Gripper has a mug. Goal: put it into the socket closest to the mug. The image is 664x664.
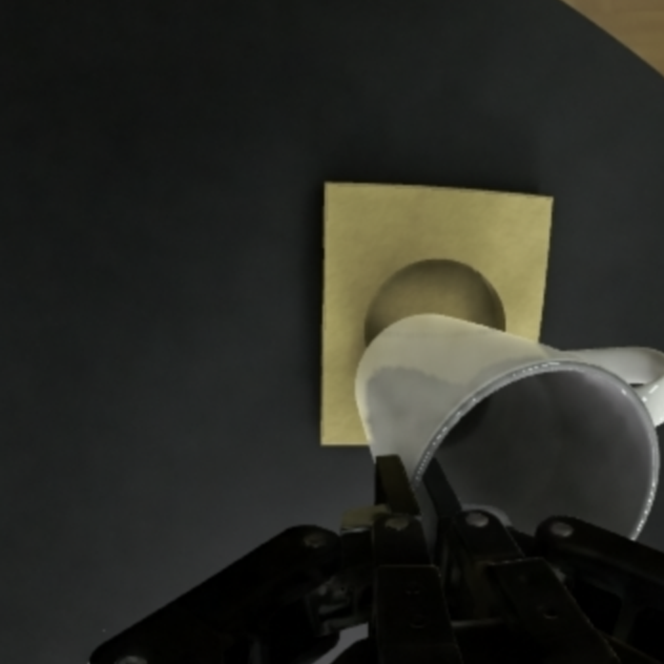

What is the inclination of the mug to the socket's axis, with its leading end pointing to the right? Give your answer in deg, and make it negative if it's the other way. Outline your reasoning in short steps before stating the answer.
Leading end at (424, 383)
50 mm back along its center line: (458, 417)
If it were straight, that would be at (446, 426)
The difference has a component of 10.9 px to the right
At about 2.4 px/mm, that's 10.9 / 2.4 = 4.5 mm
Its tail end leans asin(4.5 / 50) = 5° that way, so its leading end points to the left
Final answer: -5
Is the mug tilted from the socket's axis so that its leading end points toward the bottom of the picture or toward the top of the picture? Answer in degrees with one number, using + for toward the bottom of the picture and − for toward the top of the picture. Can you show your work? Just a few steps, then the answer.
Leading end at (424, 383)
50 mm back along its center line: (458, 417)
If it were straight, that would be at (446, 426)
The difference has a component of 8.8 px toward the top of the picture
At about 2.28 px/mm, that's 8.8 / 2.28 = 3.9 mm
Its tail end leans asin(3.9 / 50) = 4° that way, so its leading end points toward the bottom of the picture
Final answer: 4
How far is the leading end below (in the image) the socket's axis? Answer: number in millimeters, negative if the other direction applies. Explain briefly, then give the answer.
Leading end at (424, 383), socket at (436, 330)
Gap along the axis ≈ 19.6 mm
Pushed straight in, it lands at (418, 370)
Its miss has a component of 39.9 px toward the bottom of the picture
Scale that way ≈ 1.89 px/mm
Offset = 39.9 / 1.89 = 21.1 mm
Final answer: 21.1
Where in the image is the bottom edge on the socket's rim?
(432, 398)
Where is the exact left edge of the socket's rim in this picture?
(364, 330)
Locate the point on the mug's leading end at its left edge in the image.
(354, 385)
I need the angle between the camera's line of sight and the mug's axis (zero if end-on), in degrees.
22°
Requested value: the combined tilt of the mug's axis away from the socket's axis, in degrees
7°
